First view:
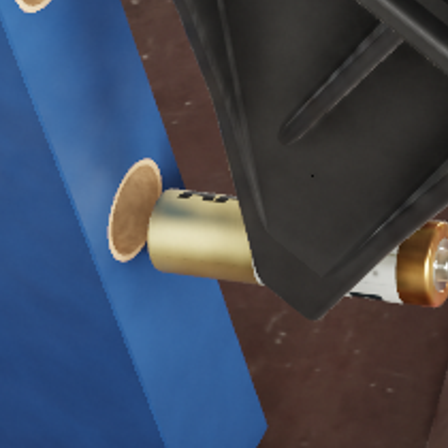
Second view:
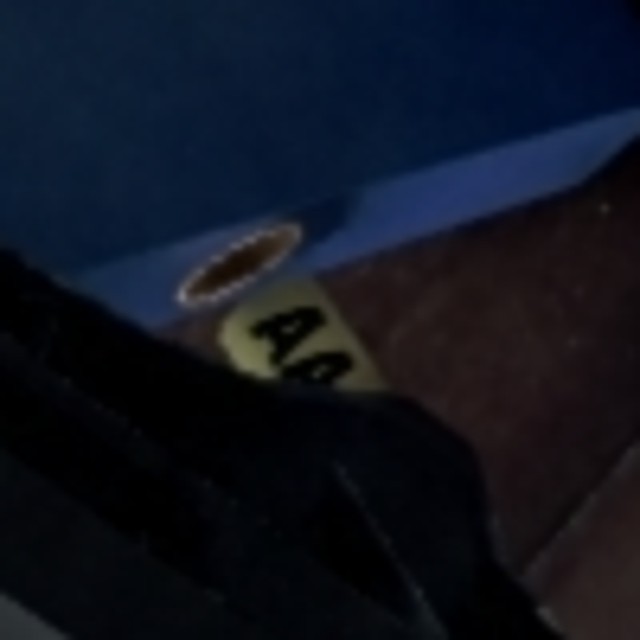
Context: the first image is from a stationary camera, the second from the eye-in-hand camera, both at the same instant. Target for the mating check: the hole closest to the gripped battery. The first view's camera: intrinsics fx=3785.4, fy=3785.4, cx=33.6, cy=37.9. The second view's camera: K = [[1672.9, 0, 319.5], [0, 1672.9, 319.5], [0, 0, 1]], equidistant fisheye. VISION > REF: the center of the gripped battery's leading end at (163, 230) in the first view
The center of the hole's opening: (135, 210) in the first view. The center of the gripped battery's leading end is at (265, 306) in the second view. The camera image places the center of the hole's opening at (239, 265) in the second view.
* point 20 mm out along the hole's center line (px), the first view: (241, 241)
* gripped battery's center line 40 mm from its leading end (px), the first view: (391, 258)
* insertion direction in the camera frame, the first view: [-0.85, -0.24, 0.47]
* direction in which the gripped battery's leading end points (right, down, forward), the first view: [-0.89, -0.09, 0.44]
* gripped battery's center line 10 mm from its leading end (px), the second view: (308, 371)
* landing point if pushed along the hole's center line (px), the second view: (243, 267)
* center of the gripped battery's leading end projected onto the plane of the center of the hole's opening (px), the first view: (133, 221)
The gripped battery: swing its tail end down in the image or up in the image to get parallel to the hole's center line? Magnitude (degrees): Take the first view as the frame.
down, 8.6°
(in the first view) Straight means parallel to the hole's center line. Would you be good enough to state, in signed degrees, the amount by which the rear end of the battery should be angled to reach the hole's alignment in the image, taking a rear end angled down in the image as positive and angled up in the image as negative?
+8.6°
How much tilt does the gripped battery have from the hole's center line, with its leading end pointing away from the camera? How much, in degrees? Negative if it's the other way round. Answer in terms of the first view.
-1.1
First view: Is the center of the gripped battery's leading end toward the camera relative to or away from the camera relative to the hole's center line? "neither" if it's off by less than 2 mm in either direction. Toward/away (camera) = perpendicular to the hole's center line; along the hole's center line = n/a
neither
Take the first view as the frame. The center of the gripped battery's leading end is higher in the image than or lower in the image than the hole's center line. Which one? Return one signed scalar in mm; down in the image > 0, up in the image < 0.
1.8
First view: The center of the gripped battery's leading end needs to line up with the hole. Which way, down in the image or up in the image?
up
